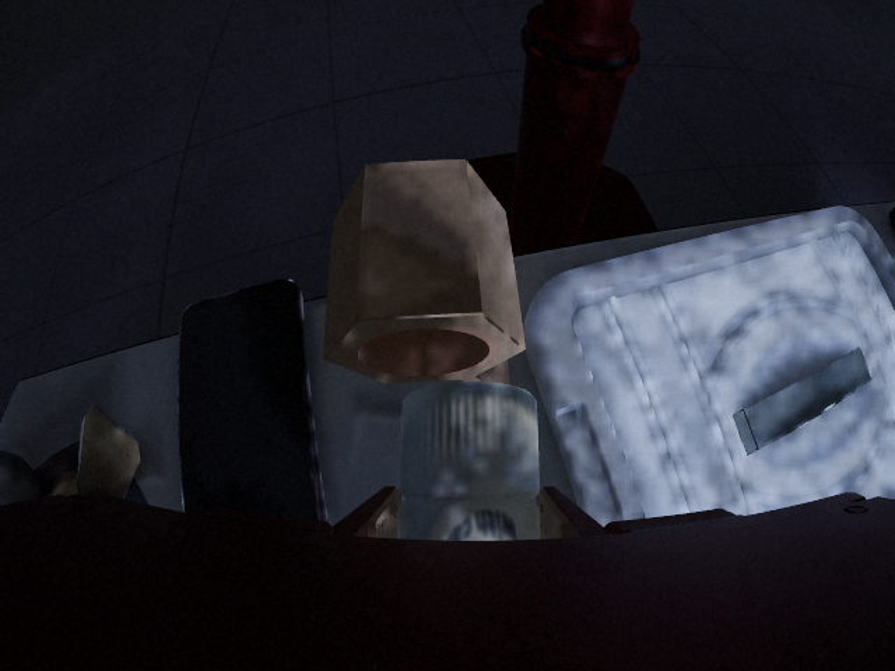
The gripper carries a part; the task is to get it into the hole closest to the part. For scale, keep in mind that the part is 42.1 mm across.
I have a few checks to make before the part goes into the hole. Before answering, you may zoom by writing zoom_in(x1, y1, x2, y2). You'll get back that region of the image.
zoom_in(370, 251, 790, 671)
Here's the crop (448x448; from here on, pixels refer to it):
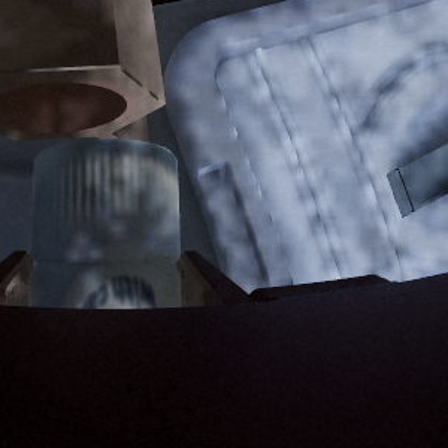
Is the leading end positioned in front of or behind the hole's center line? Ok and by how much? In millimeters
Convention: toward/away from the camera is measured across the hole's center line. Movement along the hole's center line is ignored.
in front, 6 mm
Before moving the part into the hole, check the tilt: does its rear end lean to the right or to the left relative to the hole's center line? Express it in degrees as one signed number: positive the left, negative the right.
4
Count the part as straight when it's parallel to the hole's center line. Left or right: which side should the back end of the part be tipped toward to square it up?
Right
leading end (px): (105, 157)
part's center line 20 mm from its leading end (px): (105, 224)
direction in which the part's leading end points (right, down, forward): [0.01, -0.92, 0.39]
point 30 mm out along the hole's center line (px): (60, 203)
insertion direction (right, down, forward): [-0.06, -0.92, 0.39]
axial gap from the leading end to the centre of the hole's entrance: 18 mm
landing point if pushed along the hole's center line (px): (101, 101)
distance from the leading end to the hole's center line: 15 mm
